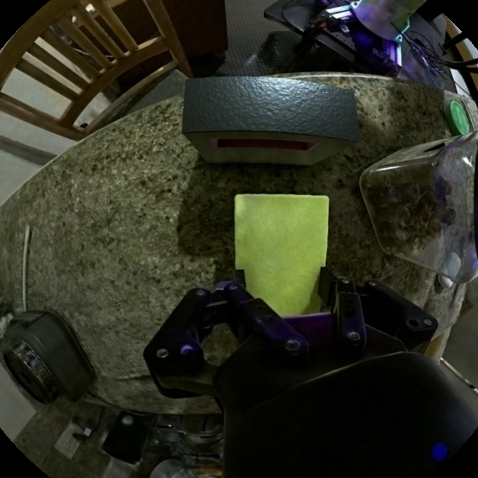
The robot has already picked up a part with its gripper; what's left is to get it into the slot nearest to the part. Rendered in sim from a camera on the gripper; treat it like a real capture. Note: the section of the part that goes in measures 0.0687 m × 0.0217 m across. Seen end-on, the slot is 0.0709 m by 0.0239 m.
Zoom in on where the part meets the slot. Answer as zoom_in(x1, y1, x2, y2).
zoom_in(170, 110, 420, 360)
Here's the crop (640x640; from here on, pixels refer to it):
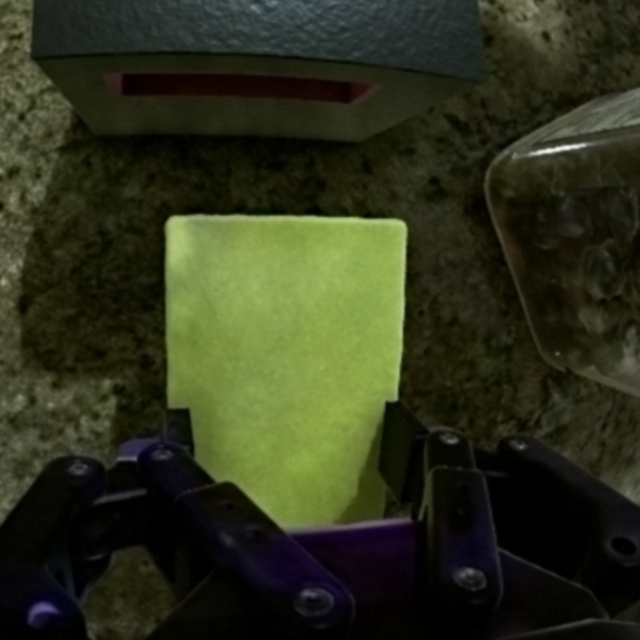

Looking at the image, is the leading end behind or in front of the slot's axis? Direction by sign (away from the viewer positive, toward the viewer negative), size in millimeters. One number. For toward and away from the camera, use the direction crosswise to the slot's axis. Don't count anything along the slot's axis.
3.7

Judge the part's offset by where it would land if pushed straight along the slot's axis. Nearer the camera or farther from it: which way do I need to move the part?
Nearer the camera.

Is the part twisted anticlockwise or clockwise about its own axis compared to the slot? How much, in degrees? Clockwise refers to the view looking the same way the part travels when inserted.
0 degrees

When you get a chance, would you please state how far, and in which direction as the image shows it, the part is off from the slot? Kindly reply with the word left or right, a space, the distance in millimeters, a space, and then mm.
right 11.9 mm

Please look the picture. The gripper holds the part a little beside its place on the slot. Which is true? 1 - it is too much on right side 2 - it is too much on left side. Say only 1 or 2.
1

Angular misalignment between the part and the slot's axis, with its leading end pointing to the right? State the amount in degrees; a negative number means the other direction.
-1

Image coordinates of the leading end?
[284, 215]

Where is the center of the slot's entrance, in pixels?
[242, 86]

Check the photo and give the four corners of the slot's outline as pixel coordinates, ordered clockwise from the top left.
[112, 73], [375, 84], [349, 103], [122, 96]

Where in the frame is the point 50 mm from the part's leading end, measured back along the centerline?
[281, 385]

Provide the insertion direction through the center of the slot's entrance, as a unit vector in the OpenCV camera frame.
[0.00, -0.98, -0.18]

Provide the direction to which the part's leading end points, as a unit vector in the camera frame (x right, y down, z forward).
[-0.01, -0.98, -0.18]

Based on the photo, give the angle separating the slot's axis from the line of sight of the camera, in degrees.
74 degrees

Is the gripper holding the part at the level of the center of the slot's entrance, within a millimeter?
No

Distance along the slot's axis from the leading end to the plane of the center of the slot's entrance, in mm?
37.2 mm

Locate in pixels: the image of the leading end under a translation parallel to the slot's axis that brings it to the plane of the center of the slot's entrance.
[284, 90]

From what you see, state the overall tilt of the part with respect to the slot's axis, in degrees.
1 degree
